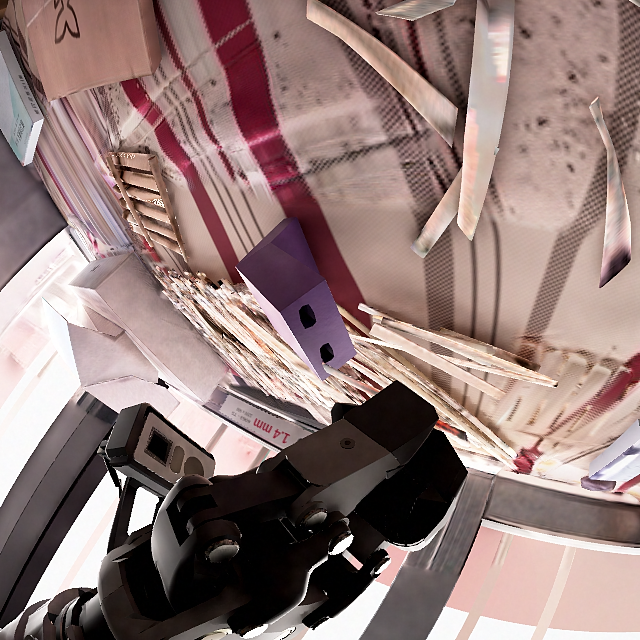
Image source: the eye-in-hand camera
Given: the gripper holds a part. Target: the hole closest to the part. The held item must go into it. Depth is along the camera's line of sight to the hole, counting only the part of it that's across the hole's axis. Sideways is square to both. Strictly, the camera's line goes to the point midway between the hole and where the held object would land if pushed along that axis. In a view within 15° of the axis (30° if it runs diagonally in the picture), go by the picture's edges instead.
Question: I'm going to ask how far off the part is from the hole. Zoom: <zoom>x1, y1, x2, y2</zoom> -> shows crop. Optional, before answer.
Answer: <zoom>290, 330, 390, 430</zoom>
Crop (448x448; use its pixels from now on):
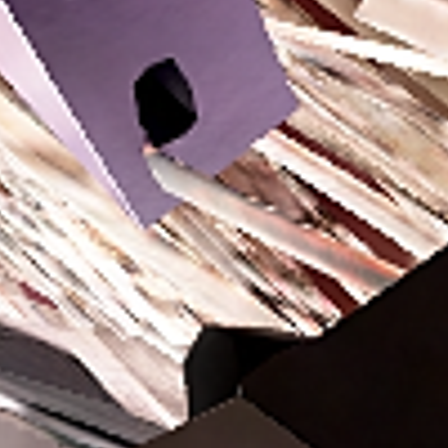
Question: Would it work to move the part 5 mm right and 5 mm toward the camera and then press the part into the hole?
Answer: Not yet. Swing the part's back end 14 deg left and 5 deg away from the camera, pivoting on its leading end. Then make that move, and guide it straight in.
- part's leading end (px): [156, 167]
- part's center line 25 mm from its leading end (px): [336, 259]
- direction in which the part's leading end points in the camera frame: [-0.64, -0.23, 0.74]
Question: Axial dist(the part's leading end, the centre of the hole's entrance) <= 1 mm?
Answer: yes
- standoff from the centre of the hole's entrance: 1 mm
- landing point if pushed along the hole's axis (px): [152, 163]
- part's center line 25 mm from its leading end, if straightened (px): [303, 319]
